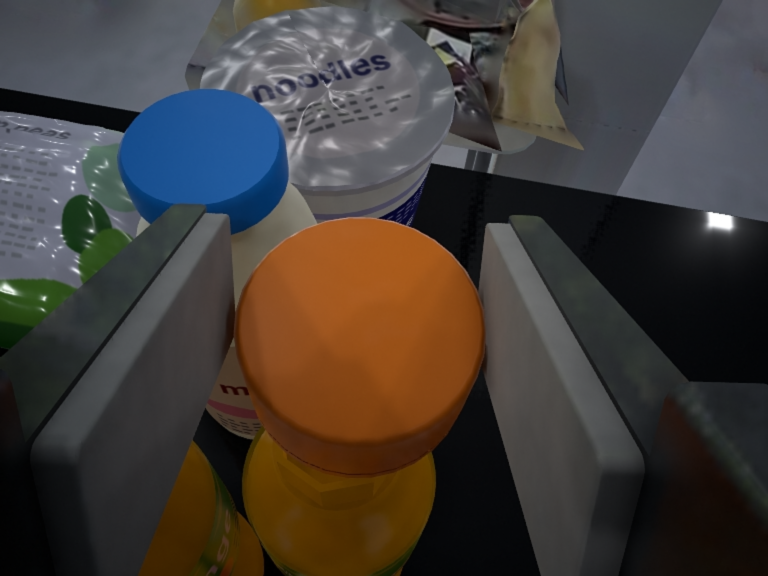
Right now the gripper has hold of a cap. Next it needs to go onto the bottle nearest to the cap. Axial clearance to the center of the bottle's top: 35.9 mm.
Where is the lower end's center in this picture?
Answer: (358, 368)
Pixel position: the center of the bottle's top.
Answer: (336, 424)
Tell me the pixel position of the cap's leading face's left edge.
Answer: (248, 370)
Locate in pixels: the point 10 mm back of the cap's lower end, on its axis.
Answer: (360, 342)
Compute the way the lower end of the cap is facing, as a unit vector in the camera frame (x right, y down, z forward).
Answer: [-0.06, 0.46, 0.89]
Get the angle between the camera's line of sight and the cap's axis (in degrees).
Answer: 20
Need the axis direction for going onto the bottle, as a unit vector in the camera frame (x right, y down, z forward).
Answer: [-0.04, 0.51, 0.86]
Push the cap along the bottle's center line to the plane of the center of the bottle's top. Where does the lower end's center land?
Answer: (356, 441)
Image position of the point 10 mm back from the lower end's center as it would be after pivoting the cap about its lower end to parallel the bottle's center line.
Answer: (359, 338)
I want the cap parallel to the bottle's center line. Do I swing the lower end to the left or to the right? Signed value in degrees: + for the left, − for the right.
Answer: -1
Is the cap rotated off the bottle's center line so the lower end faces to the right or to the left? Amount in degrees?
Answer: 1° left
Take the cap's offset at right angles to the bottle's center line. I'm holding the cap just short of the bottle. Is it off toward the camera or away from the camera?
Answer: It's off toward the camera.
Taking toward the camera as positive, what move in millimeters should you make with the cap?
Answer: -3.7 mm
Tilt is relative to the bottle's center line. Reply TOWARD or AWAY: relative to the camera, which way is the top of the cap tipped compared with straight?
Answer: TOWARD
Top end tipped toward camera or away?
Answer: toward
